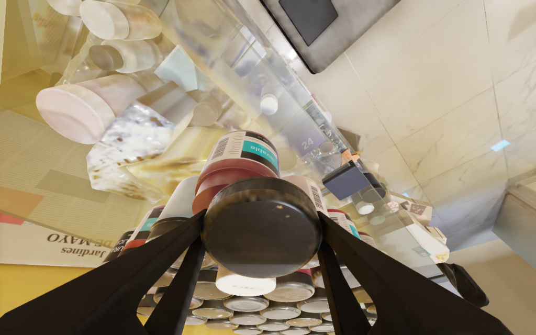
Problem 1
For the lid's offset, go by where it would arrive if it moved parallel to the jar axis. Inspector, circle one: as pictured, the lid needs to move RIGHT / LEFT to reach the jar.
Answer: Left

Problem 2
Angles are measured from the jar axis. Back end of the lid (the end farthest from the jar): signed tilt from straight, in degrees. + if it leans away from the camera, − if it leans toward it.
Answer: -11°

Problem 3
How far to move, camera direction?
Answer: 10.4 mm away from the camera.
